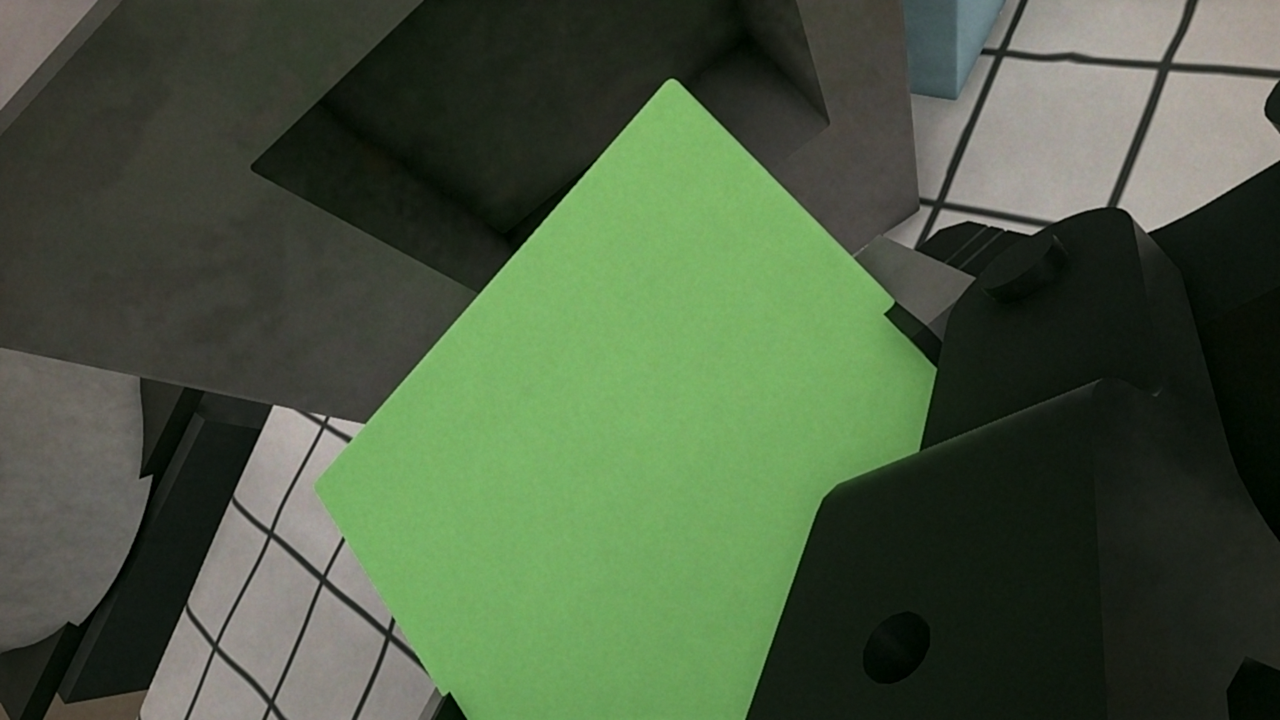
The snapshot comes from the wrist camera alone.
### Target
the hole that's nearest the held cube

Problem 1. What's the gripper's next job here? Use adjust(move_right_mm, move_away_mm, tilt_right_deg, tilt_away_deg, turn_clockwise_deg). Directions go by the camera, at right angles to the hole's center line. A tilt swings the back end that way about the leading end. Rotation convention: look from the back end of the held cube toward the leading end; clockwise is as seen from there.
adjust(16.4, -12.6, -10, -12, 7)
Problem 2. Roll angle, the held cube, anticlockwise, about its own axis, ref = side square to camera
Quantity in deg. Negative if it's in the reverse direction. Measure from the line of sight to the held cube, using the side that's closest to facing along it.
19
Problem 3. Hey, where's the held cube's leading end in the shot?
(594, 319)
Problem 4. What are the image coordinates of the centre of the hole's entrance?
(604, 141)
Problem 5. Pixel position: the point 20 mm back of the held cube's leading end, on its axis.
(669, 409)
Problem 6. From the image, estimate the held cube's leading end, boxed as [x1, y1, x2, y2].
[308, 72, 786, 485]
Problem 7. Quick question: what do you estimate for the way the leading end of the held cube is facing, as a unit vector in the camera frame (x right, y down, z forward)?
[-0.62, -0.75, 0.24]
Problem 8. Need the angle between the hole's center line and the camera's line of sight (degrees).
46°
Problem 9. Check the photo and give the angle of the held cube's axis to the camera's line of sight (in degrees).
70°
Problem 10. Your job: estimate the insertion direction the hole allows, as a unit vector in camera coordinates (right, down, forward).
[-0.44, -0.78, 0.44]
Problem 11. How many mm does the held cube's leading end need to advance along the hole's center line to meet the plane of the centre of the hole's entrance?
21 mm
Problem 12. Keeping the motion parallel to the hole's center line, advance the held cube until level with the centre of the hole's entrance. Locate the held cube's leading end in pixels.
(548, 233)
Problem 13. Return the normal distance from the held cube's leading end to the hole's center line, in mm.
21 mm
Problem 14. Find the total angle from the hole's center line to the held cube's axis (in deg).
16°
